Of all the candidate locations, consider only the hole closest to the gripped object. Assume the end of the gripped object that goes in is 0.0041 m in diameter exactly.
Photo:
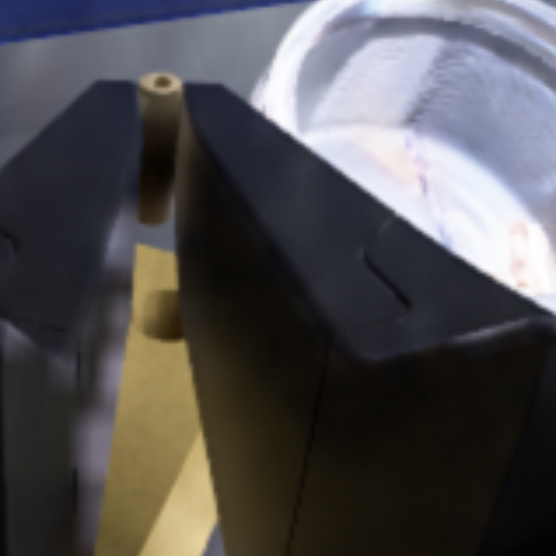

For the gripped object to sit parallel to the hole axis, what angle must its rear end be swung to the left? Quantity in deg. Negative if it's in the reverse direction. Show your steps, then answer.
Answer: Leading end at (151, 215)
10 mm back along its center line: (157, 131)
If it were straight, that would be at (155, 130)
The difference has a component of 1.6 px to the right
At about 10.47 px/mm, that's 1.6 / 10.47 = 0.2 mm
Its rear end leans asin(0.2 / 10) = 1° that way, so its leading end points to the left
Answer: +1
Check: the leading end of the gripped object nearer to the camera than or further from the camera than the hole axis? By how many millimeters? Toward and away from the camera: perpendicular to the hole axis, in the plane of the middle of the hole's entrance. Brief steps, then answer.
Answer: Leading end at (151, 215), hole at (169, 314)
Gap along the axis ≈ 18.2 mm
Pushed straight in, it lands at (144, 347)
Its miss has a component of 34.2 px nearer to the camera
Scale that way ≈ 5.94 px/mm
Offset = 34.2 / 5.94 = 5.8 mm
Answer: Nearer, 5.8 mm
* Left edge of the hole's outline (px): (128, 312)
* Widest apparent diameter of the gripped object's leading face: 42 px
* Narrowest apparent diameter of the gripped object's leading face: 25 px
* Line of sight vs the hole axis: 49°
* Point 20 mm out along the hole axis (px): (178, 169)
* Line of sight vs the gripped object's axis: 53°
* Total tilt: 1°
